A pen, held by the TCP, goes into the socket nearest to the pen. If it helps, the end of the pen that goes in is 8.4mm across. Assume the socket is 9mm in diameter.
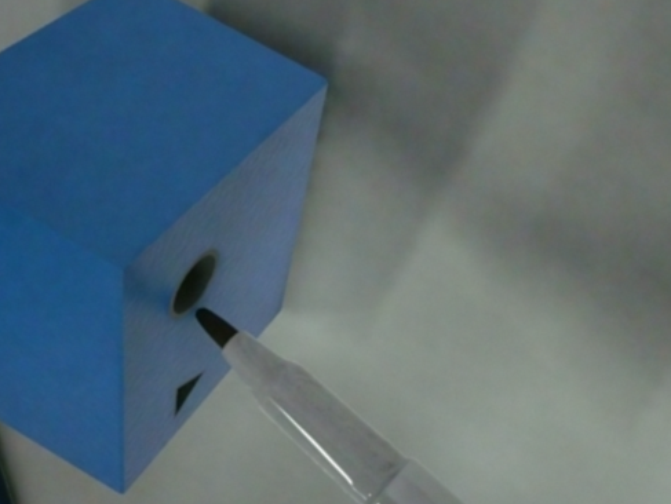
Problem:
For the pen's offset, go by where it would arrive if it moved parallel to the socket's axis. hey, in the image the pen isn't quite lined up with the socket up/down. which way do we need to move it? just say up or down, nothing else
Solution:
up

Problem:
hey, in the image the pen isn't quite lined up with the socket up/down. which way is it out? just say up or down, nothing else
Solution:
down

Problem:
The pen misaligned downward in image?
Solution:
Yes

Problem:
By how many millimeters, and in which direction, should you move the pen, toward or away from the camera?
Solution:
6 mm toward the camera

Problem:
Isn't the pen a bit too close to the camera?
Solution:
No

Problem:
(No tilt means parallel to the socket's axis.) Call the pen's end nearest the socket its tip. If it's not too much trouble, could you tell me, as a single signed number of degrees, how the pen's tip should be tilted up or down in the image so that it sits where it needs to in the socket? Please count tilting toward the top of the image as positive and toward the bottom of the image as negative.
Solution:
-12°

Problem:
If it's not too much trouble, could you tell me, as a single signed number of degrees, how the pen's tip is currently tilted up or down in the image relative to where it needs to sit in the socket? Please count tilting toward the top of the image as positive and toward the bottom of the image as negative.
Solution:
+12°
